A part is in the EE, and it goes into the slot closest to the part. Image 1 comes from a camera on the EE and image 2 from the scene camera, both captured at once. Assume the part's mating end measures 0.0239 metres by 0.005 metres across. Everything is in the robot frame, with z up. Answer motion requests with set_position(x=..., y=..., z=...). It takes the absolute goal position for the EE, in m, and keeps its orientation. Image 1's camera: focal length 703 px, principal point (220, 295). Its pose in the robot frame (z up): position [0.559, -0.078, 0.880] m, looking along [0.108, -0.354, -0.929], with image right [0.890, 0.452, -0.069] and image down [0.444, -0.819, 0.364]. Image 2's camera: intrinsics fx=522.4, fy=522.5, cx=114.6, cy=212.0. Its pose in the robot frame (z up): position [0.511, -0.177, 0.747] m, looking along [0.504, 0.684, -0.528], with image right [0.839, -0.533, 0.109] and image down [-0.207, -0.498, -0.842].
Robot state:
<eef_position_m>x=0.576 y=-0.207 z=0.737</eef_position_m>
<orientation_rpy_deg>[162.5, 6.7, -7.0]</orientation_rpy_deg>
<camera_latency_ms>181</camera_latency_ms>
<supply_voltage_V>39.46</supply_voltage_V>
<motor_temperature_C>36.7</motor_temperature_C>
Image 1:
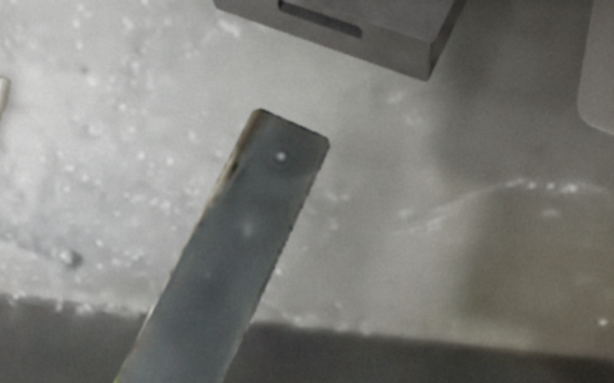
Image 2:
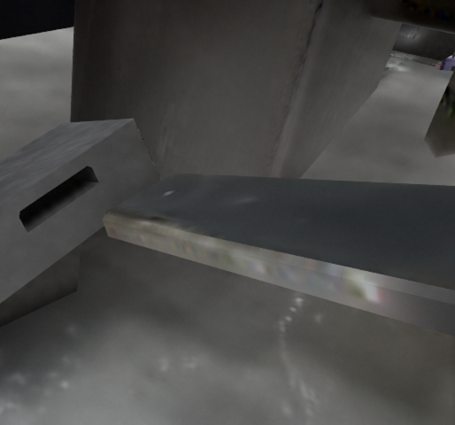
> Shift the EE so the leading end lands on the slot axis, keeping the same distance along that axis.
set_position(x=0.570, y=-0.207, z=0.737)
